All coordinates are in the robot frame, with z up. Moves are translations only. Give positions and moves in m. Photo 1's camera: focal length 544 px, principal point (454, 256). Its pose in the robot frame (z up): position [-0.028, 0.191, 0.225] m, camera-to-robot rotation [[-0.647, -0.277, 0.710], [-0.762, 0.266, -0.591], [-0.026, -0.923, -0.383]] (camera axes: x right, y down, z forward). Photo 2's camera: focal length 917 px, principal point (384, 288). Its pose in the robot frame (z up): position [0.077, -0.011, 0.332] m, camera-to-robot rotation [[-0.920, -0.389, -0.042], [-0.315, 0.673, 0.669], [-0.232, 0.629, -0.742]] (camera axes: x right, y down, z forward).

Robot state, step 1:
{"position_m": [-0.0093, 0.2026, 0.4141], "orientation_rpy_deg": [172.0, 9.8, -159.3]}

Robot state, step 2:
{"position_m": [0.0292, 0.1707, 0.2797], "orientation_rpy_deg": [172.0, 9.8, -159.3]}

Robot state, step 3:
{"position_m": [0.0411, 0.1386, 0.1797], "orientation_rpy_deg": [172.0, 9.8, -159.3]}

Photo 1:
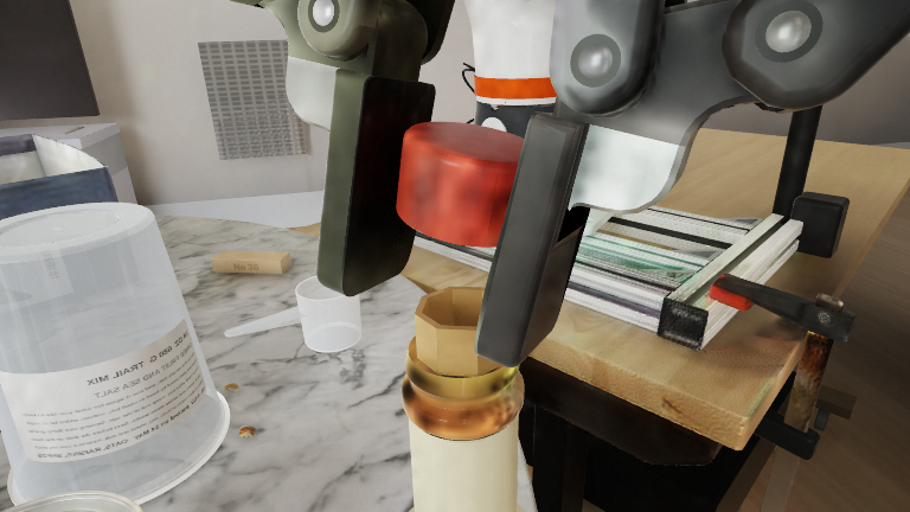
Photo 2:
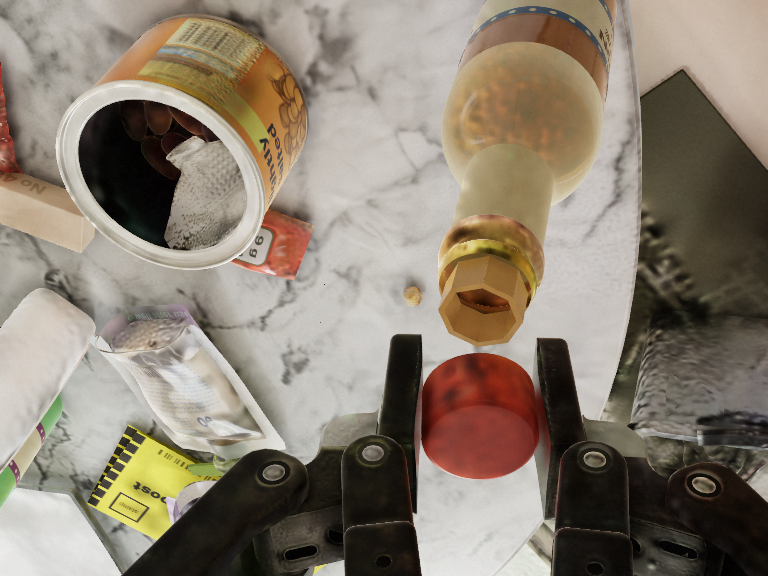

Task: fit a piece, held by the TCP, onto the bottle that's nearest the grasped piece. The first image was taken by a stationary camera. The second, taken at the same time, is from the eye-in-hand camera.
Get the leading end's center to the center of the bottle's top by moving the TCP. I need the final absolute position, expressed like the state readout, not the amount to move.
[0.0453, 0.1358, 0.1590]
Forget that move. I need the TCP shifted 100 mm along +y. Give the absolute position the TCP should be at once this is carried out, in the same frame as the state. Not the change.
[0.0411, 0.2386, 0.1797]
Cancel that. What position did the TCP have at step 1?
[-0.0093, 0.2026, 0.4141]
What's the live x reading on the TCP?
0.0411
